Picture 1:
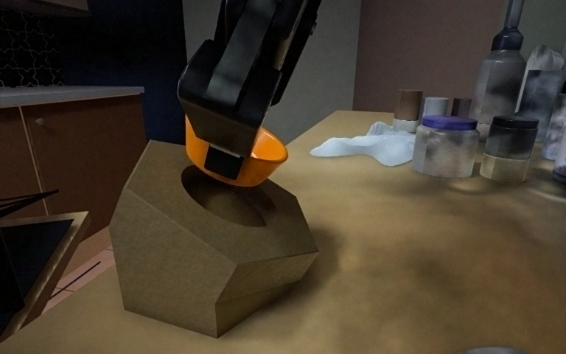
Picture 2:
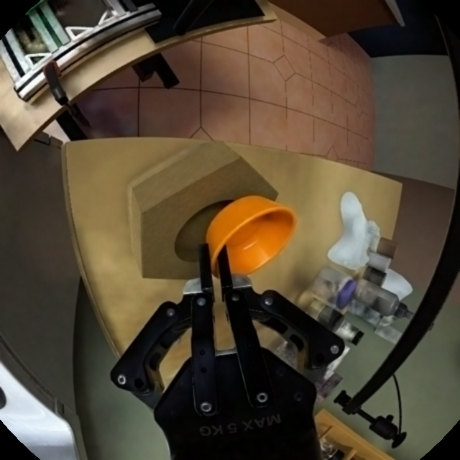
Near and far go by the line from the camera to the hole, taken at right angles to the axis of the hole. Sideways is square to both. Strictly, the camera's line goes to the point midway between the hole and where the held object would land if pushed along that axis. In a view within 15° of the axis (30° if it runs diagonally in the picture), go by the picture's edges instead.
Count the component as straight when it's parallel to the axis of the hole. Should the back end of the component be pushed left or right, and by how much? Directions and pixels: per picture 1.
Right, 2°

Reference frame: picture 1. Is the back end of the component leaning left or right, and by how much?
Left, 2°

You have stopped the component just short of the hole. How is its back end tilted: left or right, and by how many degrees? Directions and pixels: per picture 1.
Left, 2°

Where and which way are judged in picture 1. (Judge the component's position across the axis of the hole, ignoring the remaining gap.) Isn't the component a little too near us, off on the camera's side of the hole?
No

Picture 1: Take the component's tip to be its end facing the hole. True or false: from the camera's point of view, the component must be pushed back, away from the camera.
False

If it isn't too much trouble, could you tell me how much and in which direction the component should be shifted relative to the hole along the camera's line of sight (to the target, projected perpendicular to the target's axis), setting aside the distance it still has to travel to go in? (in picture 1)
18 mm toward the camera

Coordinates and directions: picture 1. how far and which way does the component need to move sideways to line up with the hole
13 mm right

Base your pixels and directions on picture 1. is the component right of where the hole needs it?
no

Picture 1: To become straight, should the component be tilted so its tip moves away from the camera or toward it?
It should be tilted so its tip moves toward the camera.
